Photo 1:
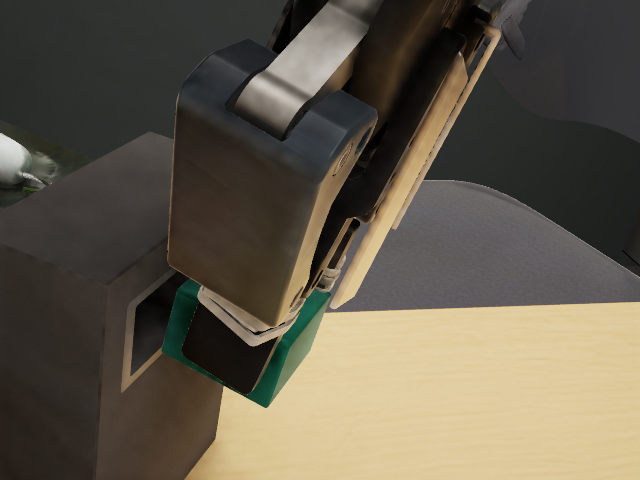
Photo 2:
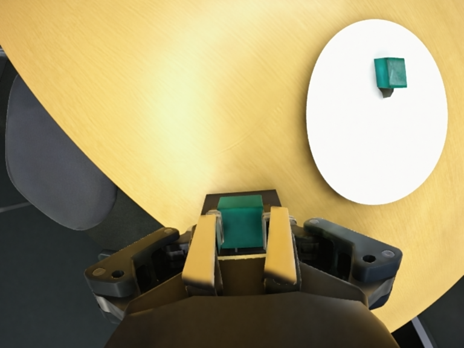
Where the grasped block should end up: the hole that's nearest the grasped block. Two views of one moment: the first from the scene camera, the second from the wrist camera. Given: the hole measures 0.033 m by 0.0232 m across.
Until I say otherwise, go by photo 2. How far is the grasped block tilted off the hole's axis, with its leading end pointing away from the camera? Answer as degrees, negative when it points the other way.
-6.7
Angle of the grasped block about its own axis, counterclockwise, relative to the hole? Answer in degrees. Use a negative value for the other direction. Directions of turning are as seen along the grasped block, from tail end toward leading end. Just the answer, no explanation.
-1.6
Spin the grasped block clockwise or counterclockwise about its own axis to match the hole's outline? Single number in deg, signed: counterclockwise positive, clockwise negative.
1.6
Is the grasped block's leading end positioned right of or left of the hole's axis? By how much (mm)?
left, 10.1 mm
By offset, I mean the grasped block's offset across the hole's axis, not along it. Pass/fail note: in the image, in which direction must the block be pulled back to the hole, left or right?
Right
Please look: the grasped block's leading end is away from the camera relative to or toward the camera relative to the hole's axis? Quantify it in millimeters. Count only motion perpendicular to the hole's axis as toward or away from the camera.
toward, 2.0 mm
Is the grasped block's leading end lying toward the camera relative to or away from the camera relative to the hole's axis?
toward
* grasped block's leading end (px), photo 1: (196, 295)
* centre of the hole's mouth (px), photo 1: (165, 312)
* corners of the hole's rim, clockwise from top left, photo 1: (135, 306), (199, 252), (190, 318), (129, 377)
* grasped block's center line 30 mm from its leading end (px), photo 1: (289, 342)
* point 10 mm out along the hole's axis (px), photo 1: (197, 325)
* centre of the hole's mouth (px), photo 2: (255, 241)
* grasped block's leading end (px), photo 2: (242, 240)
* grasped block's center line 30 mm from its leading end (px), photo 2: (240, 206)
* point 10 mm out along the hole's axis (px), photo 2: (255, 231)
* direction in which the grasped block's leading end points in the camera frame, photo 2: [0.09, 0.96, 0.27]
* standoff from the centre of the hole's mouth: 3.9 mm
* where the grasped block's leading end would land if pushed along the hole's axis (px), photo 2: (243, 243)
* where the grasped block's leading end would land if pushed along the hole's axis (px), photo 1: (184, 290)
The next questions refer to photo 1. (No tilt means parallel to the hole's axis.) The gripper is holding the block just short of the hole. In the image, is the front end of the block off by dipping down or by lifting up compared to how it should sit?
up
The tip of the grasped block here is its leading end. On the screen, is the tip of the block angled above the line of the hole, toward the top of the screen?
Yes
